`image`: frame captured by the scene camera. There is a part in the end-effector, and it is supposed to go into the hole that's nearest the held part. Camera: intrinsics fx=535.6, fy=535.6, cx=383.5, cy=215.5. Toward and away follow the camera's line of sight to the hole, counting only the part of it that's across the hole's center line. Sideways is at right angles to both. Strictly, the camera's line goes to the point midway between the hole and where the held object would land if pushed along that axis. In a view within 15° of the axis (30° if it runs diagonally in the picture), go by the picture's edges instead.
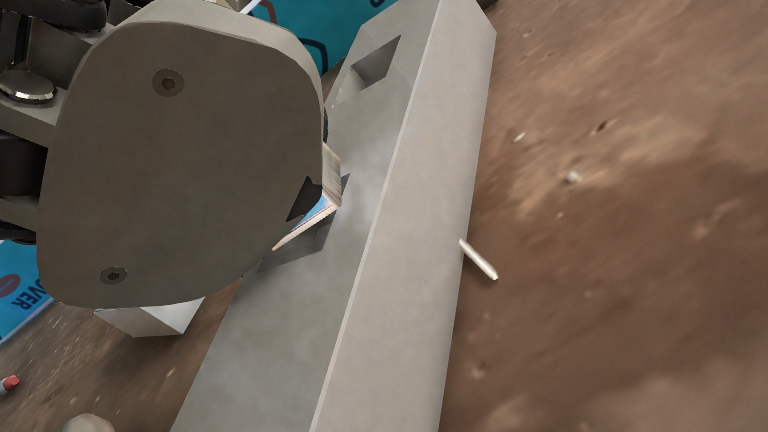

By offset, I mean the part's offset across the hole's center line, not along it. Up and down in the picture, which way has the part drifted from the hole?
Up
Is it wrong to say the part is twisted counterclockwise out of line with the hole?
No
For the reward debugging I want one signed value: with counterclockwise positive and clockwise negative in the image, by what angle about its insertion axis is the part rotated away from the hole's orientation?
22°
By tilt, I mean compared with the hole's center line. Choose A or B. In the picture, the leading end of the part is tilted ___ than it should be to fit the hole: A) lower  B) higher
A
